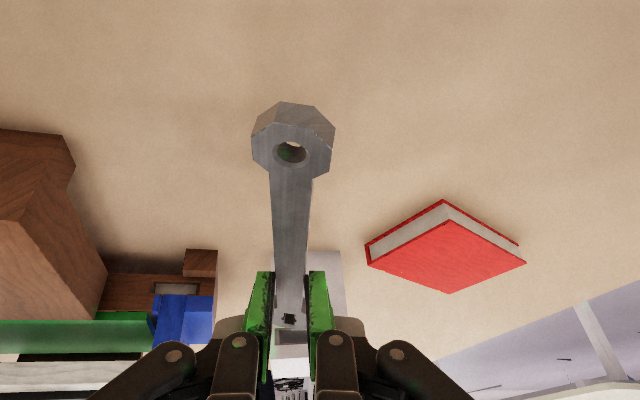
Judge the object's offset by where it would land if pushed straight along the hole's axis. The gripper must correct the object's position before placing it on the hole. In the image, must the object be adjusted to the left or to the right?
To the right
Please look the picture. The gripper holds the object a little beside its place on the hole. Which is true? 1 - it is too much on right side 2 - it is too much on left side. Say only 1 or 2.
2
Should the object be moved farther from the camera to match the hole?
Yes
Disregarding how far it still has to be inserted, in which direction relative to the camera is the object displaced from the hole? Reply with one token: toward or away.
toward
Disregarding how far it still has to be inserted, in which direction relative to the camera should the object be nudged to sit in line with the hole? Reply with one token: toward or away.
away
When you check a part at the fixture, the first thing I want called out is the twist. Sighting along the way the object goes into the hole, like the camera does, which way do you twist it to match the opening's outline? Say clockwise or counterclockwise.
counterclockwise
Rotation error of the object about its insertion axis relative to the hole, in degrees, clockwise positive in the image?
+12
